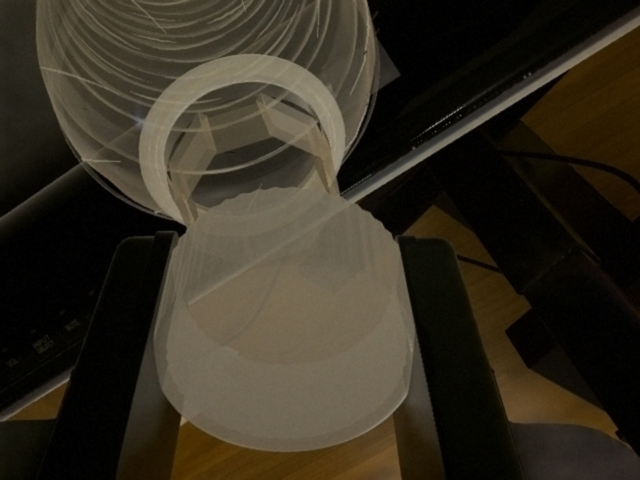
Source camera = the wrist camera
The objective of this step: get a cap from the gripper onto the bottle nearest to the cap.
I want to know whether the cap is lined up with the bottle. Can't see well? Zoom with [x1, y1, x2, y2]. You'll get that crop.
[130, 100, 500, 470]
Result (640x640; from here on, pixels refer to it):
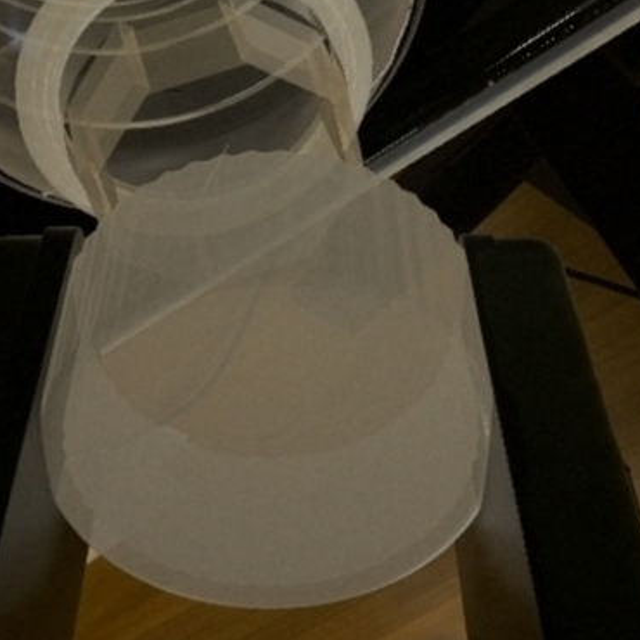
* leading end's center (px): (273, 327)
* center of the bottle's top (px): (226, 176)
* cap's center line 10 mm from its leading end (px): (272, 426)
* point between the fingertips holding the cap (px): (276, 329)
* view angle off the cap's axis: 39°
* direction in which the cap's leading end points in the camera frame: [-0.03, -0.57, 0.82]
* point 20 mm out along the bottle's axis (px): (283, 343)
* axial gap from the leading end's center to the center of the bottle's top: 18.2 mm
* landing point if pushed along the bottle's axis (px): (223, 177)
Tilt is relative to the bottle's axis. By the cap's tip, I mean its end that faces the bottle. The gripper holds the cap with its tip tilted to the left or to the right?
The tip is tilted to the right.
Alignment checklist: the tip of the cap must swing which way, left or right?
left
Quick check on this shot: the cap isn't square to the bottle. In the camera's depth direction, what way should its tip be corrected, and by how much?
Toward the camera, 8°
